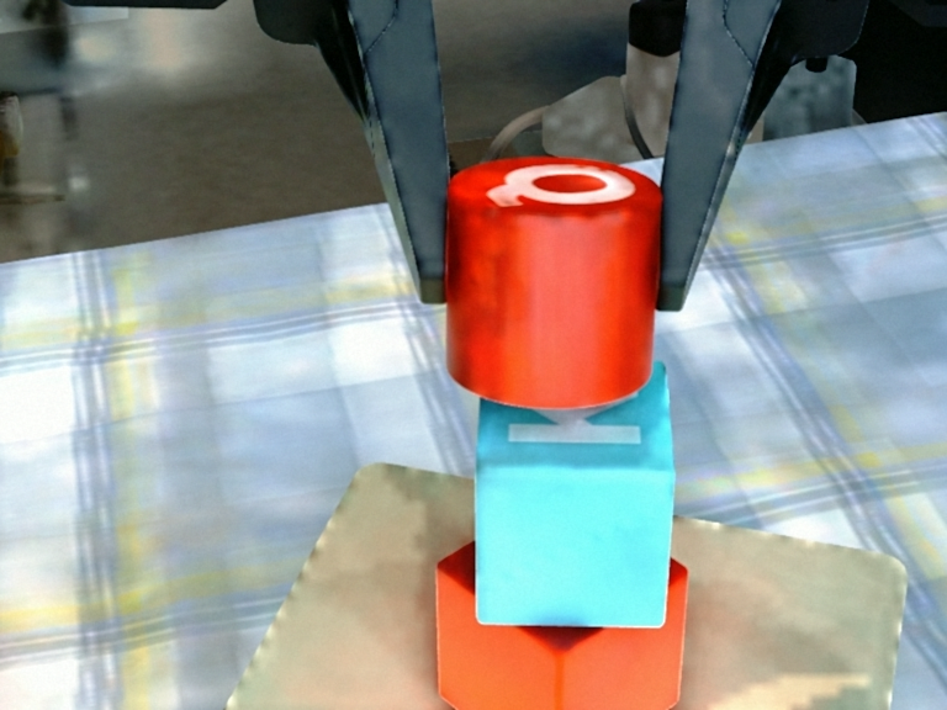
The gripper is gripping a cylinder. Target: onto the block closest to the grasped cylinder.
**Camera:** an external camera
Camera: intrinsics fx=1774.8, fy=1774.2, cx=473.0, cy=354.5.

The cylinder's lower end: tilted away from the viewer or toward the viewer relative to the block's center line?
toward

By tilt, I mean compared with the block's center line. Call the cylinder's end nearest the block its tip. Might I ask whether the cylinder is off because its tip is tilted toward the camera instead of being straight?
Yes

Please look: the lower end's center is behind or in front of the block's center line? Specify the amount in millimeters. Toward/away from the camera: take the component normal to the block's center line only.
0 mm

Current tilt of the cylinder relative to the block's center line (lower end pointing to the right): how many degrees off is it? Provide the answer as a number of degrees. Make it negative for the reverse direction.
-1

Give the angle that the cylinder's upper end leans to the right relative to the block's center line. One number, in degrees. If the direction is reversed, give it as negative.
1

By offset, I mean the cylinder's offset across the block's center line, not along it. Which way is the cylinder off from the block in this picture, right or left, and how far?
Left, 4 mm

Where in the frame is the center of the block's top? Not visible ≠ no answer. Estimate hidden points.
(574, 412)

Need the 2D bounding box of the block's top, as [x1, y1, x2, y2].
[473, 355, 677, 475]

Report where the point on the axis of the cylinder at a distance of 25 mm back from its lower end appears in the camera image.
(553, 207)

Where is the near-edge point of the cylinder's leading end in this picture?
(546, 411)

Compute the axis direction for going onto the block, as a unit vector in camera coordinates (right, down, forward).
[0.01, 0.82, 0.57]

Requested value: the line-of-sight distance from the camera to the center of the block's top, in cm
26.8 cm

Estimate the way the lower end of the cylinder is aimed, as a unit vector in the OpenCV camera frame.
[-0.02, 0.93, 0.38]

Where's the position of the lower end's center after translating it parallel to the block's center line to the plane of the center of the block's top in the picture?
(547, 412)

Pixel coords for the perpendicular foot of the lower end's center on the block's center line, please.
(575, 368)

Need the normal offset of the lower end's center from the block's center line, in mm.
4 mm
